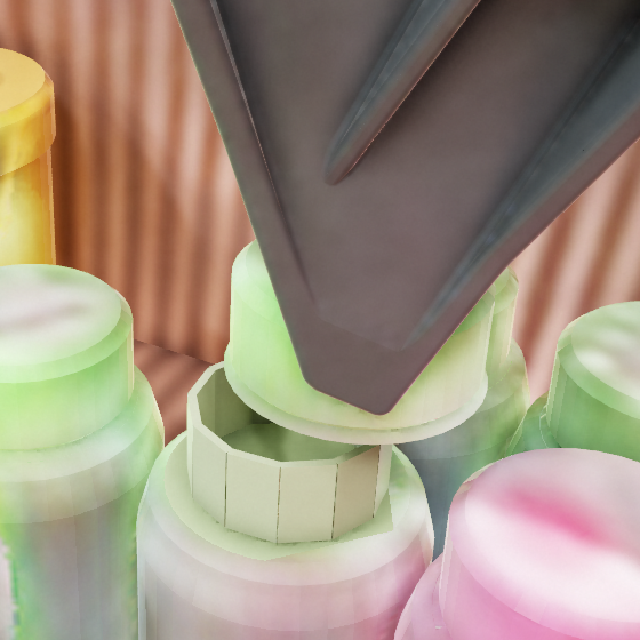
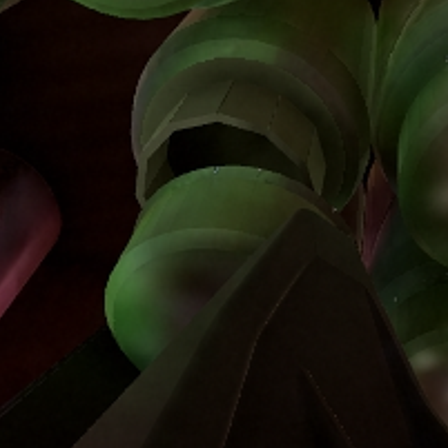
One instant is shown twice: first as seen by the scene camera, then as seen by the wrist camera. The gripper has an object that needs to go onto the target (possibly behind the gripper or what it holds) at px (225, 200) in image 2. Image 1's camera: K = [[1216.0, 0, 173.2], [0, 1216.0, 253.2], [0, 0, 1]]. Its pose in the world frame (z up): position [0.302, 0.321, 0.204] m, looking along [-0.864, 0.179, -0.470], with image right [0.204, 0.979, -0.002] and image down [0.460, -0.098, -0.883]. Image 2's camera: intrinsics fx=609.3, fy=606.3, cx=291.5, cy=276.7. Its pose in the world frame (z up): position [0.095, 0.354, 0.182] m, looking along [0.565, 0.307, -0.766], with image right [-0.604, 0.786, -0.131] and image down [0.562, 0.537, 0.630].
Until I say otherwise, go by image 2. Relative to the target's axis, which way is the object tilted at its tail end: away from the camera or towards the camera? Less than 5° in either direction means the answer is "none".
none
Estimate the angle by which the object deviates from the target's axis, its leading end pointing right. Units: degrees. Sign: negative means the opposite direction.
0
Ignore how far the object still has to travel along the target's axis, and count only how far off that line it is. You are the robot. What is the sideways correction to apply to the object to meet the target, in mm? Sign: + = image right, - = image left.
-7.0 mm
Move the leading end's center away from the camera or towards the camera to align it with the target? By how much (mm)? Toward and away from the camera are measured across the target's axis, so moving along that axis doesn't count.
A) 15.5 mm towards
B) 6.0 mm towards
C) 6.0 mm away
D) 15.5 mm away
B
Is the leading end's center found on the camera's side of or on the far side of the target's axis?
Far side
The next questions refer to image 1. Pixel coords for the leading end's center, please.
[354, 365]
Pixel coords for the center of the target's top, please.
[290, 403]
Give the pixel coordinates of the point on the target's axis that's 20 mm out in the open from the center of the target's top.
[296, 291]
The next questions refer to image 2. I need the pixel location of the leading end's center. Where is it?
[245, 268]
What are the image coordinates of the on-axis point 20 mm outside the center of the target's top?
[196, 273]
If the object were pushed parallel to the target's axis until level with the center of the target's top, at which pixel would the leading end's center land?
[254, 240]
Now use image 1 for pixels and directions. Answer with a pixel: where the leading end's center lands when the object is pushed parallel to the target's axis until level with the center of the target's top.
[350, 409]
